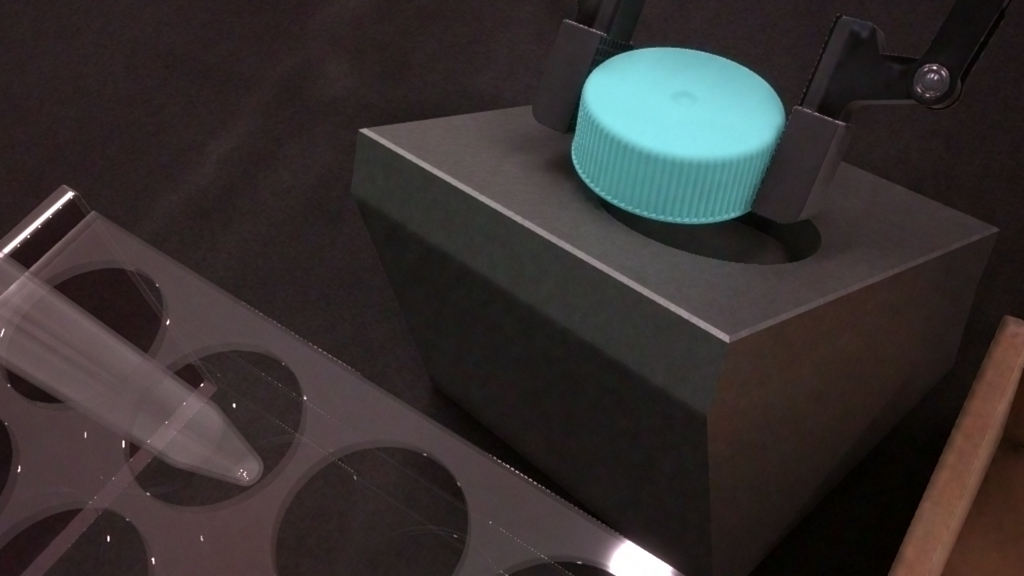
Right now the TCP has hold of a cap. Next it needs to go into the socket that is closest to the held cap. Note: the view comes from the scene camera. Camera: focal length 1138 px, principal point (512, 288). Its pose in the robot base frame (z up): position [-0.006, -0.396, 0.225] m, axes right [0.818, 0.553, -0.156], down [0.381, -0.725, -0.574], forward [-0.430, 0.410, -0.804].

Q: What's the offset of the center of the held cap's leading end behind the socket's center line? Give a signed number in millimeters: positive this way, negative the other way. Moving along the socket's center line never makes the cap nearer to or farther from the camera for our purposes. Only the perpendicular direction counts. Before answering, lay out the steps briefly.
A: Leading end at (672, 160), socket at (707, 211)
Gap along the axis ≈ 7.0 mm
Pushed straight in, it lands at (662, 197)
Its miss has a component of 2.7 px away from the viewer
Scale that way ≈ 2.01 px/mm
Offset = 2.7 / 2.01 = 1.3 mm
Answer: 1.3

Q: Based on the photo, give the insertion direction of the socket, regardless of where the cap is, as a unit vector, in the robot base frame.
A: [0.00, -0.55, -0.84]

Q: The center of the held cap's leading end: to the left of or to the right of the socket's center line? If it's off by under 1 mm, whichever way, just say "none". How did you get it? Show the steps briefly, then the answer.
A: Leading end at (672, 160), socket at (707, 211)
Gap along the axis ≈ 7.0 mm
Pushed straight in, it lands at (662, 197)
Its miss has a component of 46.7 px to the left
Scale that way ≈ 5.75 px/mm
Offset = 46.7 / 5.75 = 8.1 mm
Answer: left

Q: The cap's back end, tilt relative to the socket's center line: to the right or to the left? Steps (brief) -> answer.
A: Leading end at (672, 160)
10 mm back along its center line: (682, 112)
If it were straight, that would be at (686, 105)
The difference has a component of 2.1 px to the left
At about 5.96 px/mm, that's 2.1 / 5.96 = 0.4 mm
Its back end leans asin(0.4 / 10) = 2° that way, so its leading end points to the right
Answer: left

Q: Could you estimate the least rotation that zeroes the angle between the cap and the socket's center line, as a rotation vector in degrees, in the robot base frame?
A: [-16, -3, 2]

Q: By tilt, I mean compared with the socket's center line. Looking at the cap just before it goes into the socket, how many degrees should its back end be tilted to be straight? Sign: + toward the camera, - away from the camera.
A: -16°

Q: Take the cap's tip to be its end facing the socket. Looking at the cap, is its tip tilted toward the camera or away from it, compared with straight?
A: away

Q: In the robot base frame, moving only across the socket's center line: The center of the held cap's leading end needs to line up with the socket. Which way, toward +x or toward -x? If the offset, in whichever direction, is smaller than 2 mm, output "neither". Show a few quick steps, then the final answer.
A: Move to the right ≈ 8.1 mm, along [0.94, 0.29, -0.19]
Move away from the viewer ≈ -1.4 mm, along [-0.35, 0.78, -0.51]
x: 8.1 × 0.94 + -1.4 × -0.35 = 8.1 mm
Answer: +x

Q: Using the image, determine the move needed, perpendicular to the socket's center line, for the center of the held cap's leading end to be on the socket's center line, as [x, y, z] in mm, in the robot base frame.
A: [8.1, 1.3, -0.9]

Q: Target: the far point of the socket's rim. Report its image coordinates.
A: (715, 174)

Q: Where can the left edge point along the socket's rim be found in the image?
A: (595, 183)

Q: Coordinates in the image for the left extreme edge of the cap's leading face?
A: (574, 139)

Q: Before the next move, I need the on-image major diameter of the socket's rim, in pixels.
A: 233 px

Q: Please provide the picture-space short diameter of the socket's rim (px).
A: 82 px

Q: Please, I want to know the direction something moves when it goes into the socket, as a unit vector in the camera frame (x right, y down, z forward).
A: [-0.17, 0.88, 0.45]

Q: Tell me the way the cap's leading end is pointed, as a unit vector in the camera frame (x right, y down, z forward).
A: [-0.07, 0.74, 0.67]

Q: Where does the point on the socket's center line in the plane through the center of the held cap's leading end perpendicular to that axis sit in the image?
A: (717, 174)
